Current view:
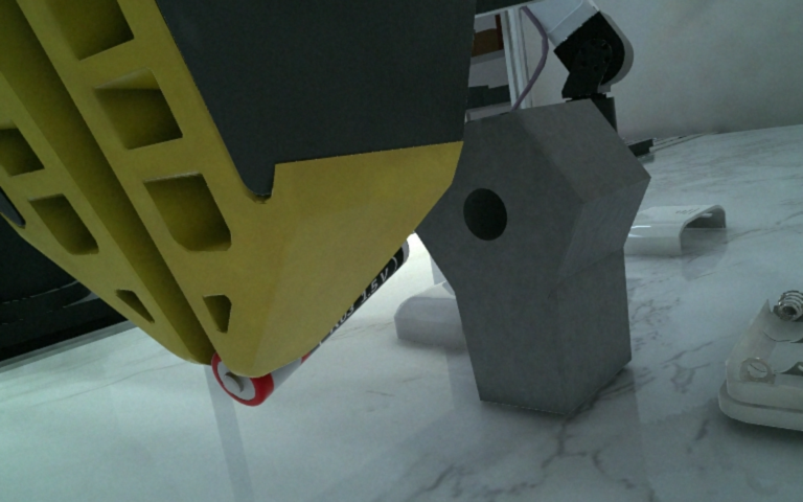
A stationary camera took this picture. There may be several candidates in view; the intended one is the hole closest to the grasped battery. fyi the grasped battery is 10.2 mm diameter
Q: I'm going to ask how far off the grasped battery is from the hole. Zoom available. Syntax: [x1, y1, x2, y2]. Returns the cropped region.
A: [290, 140, 510, 360]
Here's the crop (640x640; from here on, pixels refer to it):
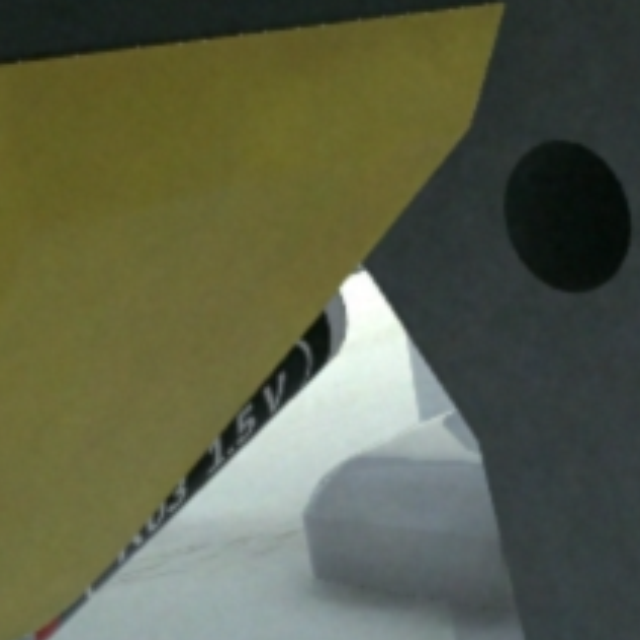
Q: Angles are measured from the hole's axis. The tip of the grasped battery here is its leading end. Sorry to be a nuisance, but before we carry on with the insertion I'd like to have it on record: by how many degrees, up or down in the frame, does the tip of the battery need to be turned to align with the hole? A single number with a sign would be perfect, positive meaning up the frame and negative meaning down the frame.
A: -16°
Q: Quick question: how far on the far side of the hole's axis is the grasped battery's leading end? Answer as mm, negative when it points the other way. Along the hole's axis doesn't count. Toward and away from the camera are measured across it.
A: 3.0
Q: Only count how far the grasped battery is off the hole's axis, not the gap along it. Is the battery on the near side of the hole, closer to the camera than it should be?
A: No
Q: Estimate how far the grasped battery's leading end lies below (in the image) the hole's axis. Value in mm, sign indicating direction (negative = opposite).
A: -0.9
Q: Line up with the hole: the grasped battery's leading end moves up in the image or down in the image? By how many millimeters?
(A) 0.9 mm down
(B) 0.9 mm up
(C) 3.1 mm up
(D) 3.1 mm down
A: A
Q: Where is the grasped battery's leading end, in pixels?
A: [287, 298]
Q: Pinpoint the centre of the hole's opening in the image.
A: [565, 217]
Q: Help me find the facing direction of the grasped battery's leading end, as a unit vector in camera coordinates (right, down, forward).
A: [0.50, -0.48, 0.72]
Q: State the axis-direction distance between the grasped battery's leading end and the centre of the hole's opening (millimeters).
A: 27.9
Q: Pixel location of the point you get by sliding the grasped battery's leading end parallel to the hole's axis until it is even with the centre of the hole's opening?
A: [533, 216]
